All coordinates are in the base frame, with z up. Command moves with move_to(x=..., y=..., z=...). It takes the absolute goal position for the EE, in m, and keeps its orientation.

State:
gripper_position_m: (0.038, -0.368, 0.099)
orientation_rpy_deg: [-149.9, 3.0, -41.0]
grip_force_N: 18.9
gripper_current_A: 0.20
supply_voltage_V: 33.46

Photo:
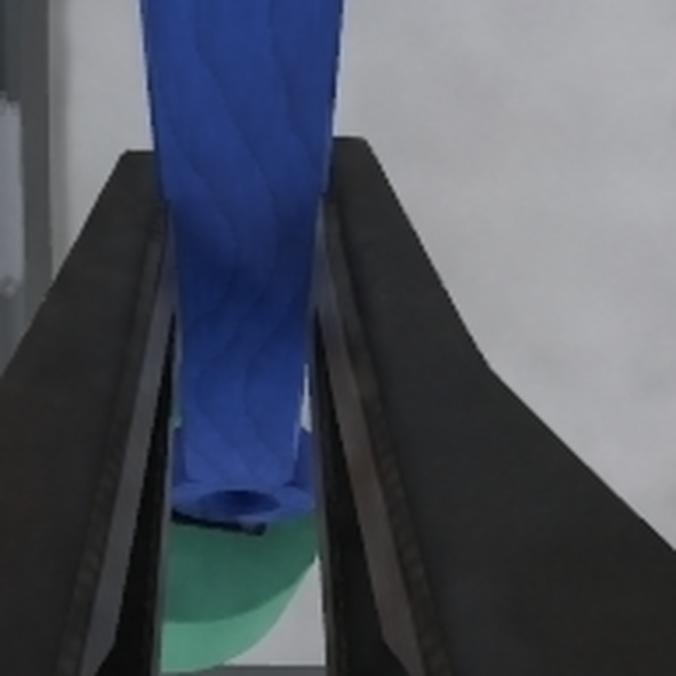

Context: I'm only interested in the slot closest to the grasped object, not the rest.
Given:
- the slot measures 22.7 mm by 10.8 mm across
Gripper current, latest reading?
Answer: 0.20 A
